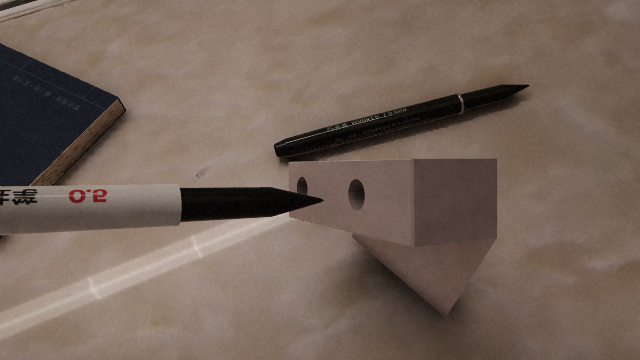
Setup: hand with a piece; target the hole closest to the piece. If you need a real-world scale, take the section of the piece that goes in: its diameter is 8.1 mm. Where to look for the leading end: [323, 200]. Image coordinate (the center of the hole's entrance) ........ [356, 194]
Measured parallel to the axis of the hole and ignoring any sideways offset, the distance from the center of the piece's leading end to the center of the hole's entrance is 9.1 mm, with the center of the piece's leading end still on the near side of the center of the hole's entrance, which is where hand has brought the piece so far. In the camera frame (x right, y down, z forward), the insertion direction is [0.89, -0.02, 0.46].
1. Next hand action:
Shift the piece 1.1 mm toward the top of the picture and 2.8 mm nearer to the camera. Then push it straight in.
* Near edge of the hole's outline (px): [364, 194]
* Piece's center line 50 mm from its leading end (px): [133, 206]
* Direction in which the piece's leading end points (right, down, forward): [0.89, -0.01, 0.46]
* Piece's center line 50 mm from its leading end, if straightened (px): [133, 209]
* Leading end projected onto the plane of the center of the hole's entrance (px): [351, 198]
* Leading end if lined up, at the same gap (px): [328, 196]
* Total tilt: 1°
